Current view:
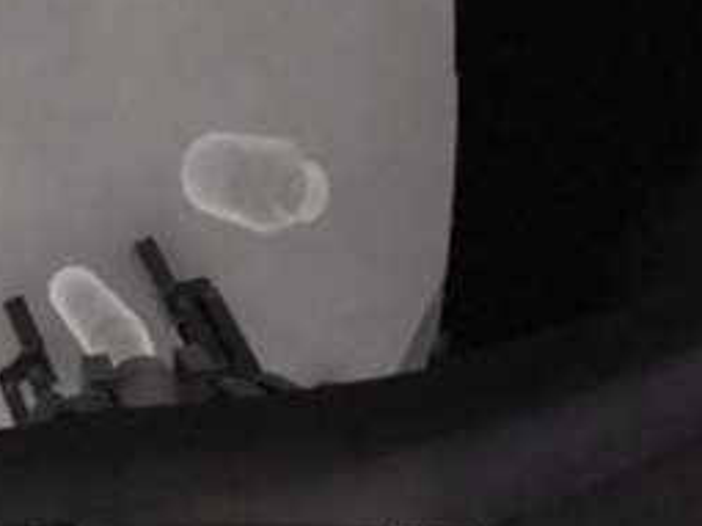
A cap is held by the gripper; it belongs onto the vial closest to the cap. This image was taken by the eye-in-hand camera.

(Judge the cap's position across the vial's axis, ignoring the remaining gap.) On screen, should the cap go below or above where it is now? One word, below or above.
above
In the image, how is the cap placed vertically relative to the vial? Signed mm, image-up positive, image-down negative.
-3 mm
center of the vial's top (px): (129, 356)
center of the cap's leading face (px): (138, 385)
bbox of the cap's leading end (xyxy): [103, 353, 173, 416]
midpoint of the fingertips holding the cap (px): (140, 379)
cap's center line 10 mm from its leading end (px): (146, 400)
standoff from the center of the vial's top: 16 mm
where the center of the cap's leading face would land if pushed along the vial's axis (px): (123, 367)
